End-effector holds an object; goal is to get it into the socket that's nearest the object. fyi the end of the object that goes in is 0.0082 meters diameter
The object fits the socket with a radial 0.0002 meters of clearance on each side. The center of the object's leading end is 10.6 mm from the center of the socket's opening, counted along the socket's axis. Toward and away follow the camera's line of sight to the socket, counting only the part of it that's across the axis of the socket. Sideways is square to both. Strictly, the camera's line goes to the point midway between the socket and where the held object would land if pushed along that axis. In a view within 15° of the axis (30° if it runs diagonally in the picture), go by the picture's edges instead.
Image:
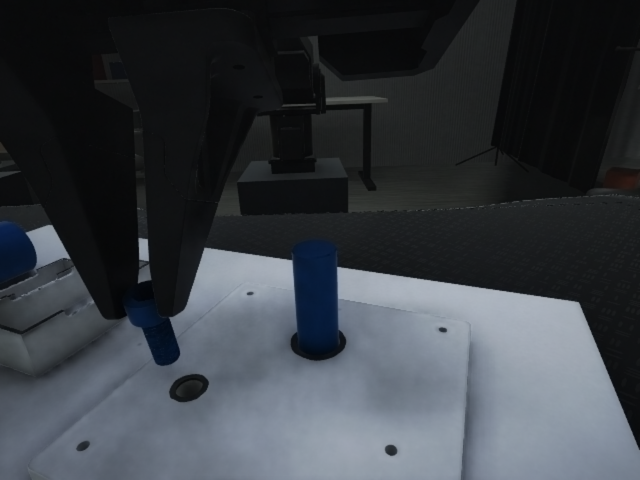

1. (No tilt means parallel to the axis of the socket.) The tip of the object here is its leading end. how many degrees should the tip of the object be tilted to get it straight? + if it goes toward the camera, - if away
+10°
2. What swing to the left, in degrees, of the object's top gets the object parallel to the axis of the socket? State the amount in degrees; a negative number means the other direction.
-4
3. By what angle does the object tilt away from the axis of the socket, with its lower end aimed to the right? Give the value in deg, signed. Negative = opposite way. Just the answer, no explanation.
4
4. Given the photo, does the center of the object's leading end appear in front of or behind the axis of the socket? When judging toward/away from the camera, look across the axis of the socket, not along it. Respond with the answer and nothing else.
behind
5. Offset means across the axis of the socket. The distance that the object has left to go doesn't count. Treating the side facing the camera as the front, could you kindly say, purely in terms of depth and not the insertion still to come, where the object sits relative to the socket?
Behind it
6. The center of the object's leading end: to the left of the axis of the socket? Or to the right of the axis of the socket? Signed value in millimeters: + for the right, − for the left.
-4.4
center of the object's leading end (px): (167, 356)
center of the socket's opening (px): (189, 387)
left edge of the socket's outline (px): (175, 392)
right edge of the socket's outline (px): (202, 382)
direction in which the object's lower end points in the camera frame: [0.02, 0.84, 0.54]
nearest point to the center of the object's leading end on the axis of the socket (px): (183, 362)
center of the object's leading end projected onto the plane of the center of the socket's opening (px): (173, 381)
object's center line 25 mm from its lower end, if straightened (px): (152, 291)
